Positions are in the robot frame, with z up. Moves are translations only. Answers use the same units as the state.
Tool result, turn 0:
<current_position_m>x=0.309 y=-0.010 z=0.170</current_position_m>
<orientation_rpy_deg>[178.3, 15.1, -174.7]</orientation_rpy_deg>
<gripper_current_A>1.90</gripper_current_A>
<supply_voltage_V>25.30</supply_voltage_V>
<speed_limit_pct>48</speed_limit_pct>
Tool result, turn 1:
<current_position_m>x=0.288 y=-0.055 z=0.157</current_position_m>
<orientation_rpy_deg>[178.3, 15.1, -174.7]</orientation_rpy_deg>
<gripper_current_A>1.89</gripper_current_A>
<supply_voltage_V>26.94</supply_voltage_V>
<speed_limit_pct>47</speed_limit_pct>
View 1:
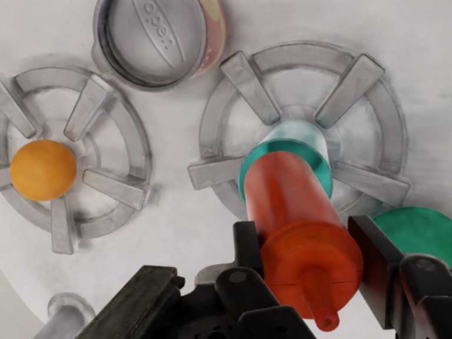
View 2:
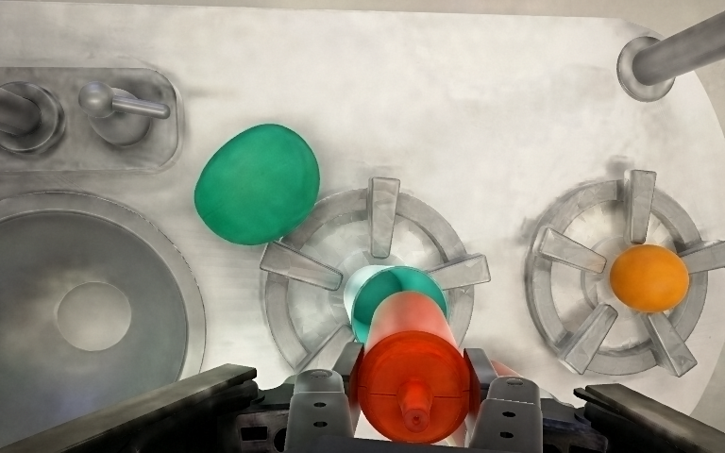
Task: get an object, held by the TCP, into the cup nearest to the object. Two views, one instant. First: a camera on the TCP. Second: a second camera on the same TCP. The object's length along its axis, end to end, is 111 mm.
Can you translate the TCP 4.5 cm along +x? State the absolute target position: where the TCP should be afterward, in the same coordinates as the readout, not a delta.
x=0.333 y=-0.055 z=0.157
